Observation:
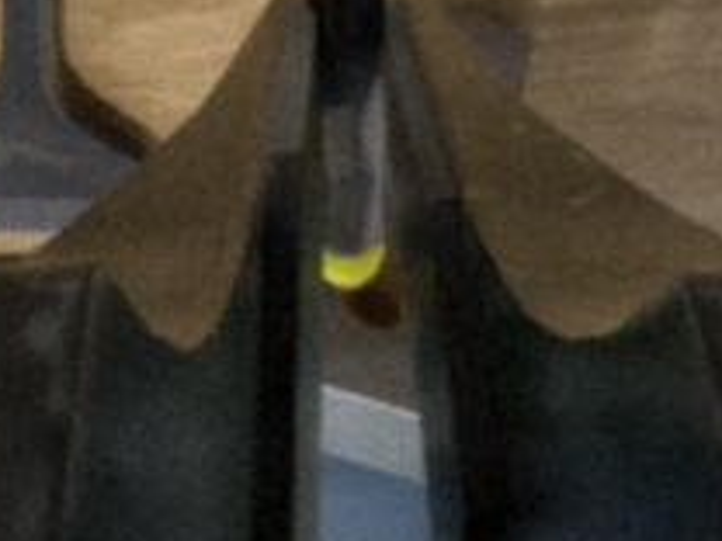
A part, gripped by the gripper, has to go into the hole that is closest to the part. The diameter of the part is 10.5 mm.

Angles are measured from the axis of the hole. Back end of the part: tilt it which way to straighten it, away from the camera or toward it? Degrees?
Away from the camera, 3°
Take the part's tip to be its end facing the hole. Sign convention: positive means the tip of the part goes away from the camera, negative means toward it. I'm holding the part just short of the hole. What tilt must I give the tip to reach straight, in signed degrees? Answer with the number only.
-3
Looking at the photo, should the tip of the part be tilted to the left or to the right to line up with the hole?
To the left.
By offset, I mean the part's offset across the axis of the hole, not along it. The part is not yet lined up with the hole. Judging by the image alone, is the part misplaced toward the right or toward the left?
Toward the left
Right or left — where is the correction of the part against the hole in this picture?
Right
